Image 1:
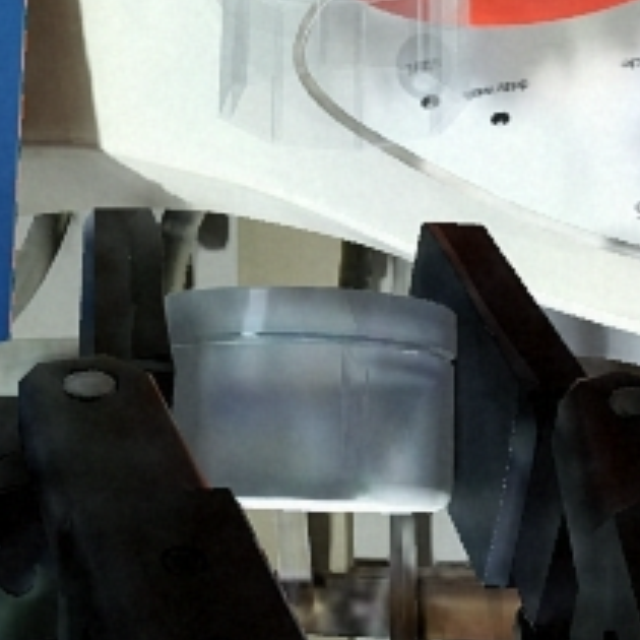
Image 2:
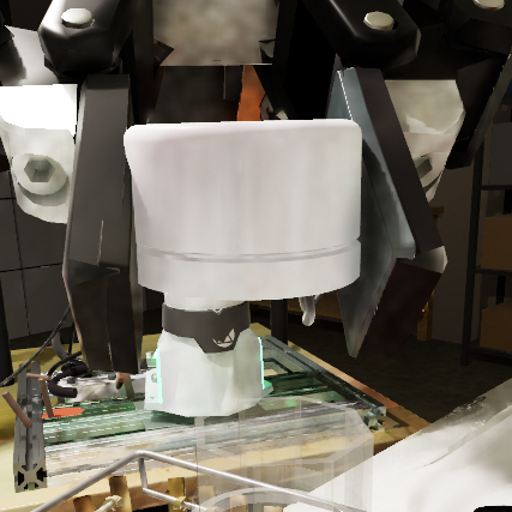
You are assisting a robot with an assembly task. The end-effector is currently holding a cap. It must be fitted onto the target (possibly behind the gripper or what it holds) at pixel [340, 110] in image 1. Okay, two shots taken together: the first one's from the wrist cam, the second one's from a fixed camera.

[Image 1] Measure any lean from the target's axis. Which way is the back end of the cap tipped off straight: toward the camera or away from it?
The back end is tipped away from the camera.
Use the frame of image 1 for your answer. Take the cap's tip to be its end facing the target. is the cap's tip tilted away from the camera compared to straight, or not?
no
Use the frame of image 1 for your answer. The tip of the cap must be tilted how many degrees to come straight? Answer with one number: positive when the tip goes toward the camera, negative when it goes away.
-4°
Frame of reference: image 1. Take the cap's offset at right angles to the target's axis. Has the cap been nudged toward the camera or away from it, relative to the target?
Toward it
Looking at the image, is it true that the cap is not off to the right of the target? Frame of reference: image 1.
Yes
